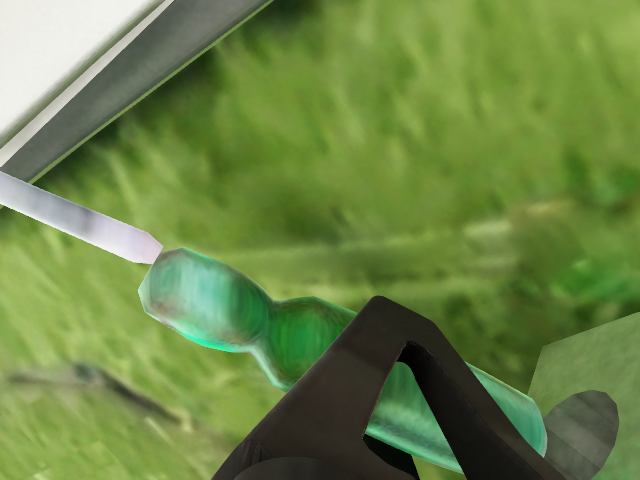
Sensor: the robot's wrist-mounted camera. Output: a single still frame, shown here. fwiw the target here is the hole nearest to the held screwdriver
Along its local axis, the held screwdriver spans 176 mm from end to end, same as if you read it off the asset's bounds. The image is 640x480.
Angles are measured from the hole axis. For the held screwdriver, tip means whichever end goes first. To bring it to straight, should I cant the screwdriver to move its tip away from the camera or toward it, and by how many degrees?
Tip toward the camera, 2°

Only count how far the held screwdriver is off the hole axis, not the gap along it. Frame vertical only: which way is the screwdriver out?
Toward the bottom

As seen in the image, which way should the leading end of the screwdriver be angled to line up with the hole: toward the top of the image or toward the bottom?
bottom

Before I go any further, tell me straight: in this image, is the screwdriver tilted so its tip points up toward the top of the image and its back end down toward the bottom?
Yes

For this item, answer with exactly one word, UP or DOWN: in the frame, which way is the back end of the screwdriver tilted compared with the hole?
DOWN

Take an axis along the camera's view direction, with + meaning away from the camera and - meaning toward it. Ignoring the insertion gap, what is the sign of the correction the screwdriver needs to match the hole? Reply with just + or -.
-

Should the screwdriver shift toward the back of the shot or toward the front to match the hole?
Toward the front
